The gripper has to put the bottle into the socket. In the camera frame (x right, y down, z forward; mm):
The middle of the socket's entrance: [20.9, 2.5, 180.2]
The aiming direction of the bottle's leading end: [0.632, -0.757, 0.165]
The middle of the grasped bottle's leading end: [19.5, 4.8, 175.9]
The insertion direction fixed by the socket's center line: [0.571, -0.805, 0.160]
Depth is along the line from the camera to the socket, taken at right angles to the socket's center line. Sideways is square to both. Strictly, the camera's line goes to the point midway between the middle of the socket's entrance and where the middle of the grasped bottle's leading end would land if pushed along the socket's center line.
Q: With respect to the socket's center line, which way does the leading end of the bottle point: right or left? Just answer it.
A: Right
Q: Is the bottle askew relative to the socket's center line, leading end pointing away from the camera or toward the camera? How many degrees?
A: Away, 1°
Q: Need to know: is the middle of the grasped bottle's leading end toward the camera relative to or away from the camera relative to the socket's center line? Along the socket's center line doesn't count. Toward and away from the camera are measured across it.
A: Toward
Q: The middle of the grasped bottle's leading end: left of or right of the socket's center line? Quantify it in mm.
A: Right, 0.6 mm
